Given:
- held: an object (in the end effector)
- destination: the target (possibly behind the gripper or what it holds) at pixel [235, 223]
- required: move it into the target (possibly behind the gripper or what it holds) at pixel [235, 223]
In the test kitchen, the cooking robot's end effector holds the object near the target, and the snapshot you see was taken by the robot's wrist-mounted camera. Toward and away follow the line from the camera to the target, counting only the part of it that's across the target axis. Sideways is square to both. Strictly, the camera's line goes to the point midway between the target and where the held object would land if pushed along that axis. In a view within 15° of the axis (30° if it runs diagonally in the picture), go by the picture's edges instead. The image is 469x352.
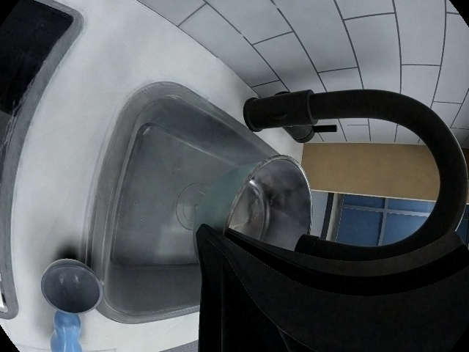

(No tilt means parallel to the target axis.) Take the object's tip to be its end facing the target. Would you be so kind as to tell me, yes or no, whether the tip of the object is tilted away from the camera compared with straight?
Yes
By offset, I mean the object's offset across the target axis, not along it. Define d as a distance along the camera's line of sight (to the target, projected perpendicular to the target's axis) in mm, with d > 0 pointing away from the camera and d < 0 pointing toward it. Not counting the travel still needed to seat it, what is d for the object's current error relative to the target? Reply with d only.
-7
